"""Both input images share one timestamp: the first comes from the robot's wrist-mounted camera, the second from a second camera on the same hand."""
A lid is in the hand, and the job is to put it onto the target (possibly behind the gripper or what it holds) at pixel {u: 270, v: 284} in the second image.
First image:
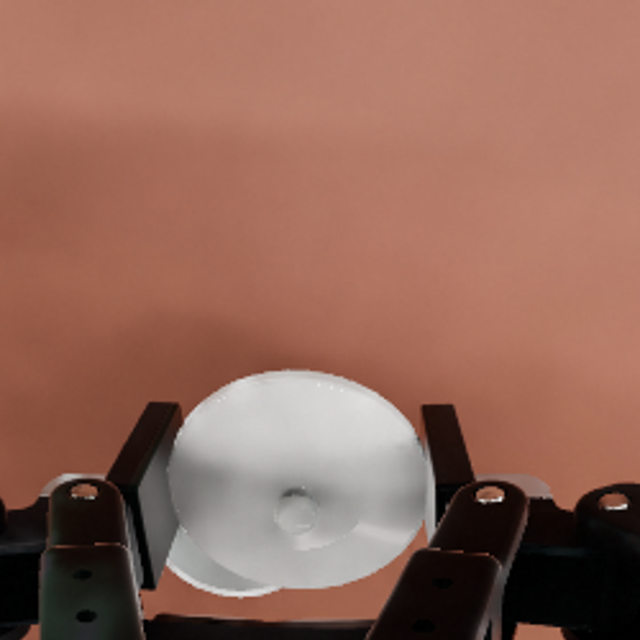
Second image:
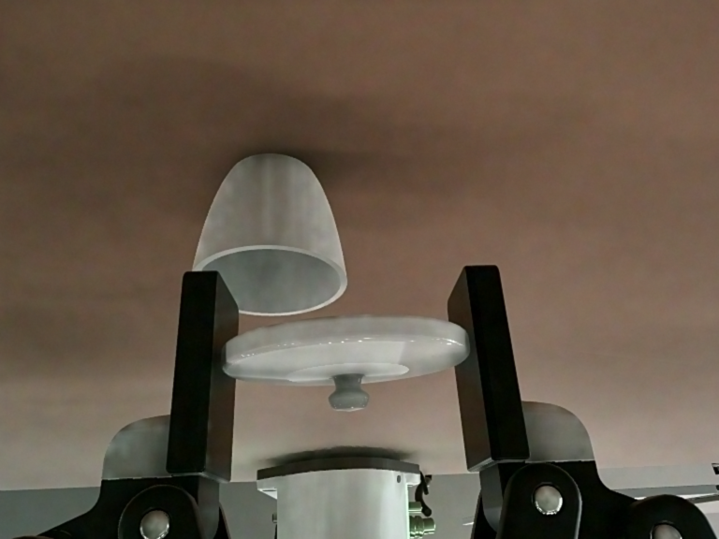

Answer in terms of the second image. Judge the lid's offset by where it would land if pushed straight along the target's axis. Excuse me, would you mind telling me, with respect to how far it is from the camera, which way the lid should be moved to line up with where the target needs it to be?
Farther from the camera
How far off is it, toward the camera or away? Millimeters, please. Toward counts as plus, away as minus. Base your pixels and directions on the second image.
+28.0 mm
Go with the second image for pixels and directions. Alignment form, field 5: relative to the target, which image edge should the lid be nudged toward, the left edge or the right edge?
Left edge
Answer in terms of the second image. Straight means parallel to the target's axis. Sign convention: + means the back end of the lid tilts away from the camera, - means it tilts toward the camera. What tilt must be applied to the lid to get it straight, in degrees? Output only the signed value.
-8.1
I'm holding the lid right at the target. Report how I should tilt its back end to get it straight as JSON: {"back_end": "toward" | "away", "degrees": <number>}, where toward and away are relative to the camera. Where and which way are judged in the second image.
{"back_end": "toward", "degrees": 8.1}
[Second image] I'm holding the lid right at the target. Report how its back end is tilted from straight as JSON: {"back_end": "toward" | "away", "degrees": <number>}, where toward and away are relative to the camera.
{"back_end": "away", "degrees": 8.1}
